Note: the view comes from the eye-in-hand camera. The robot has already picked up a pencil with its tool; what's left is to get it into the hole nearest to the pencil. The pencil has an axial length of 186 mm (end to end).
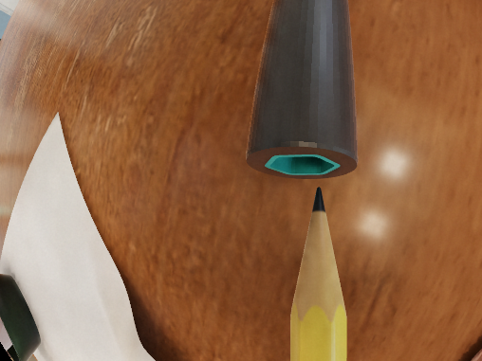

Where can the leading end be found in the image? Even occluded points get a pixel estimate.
[318, 186]
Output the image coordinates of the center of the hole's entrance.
[301, 166]
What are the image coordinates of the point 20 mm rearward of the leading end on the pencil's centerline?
[318, 317]
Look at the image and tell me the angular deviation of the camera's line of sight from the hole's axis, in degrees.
74°
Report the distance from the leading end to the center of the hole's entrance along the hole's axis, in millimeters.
2.9 mm
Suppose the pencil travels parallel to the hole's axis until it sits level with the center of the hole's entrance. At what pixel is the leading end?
[319, 169]
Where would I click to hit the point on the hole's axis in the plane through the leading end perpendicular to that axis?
[300, 184]
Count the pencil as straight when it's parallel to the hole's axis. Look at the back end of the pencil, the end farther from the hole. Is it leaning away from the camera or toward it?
Toward it
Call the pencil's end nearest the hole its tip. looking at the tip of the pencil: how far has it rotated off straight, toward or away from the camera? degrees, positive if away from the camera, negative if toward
+10°
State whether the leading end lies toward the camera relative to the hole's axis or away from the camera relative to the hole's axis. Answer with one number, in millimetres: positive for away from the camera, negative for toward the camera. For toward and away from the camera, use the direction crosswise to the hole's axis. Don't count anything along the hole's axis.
1.4
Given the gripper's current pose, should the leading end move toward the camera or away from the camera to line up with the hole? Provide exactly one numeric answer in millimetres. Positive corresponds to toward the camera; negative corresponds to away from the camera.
1.4
